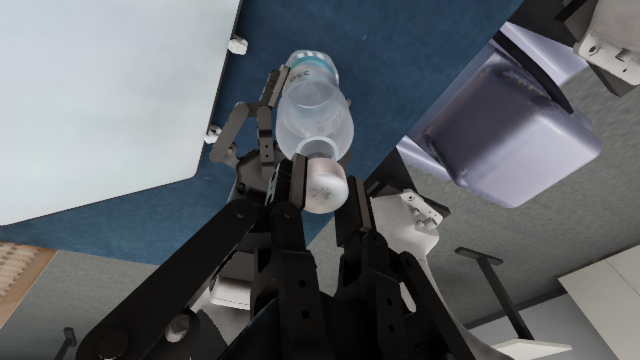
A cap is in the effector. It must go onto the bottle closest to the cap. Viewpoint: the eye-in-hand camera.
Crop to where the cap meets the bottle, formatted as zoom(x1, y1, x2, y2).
zoom(240, 80, 390, 230)
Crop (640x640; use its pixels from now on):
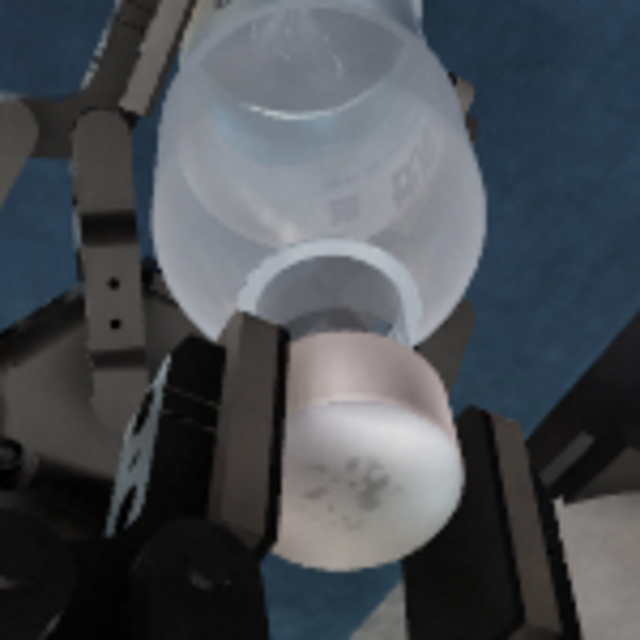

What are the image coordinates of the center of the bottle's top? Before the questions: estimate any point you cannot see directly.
(328, 317)

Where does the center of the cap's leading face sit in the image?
(340, 420)

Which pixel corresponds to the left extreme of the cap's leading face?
(233, 431)

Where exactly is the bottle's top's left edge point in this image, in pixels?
(236, 326)

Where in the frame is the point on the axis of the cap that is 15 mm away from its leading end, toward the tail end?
(349, 492)

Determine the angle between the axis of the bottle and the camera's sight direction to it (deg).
38 deg

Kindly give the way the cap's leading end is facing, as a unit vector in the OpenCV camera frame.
[-0.07, -0.63, 0.78]

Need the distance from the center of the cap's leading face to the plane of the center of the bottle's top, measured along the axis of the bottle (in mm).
34.3 mm

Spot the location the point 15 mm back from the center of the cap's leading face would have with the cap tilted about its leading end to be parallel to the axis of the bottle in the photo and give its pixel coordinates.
(348, 500)

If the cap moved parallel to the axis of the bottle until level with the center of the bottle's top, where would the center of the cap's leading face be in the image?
(325, 274)

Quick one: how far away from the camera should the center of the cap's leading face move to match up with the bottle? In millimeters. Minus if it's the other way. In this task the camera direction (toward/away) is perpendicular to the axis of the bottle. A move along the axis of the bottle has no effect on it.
8.9

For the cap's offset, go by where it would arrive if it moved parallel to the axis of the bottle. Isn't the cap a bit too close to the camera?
Yes

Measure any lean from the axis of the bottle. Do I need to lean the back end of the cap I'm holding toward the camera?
No.

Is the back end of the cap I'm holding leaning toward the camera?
Yes.
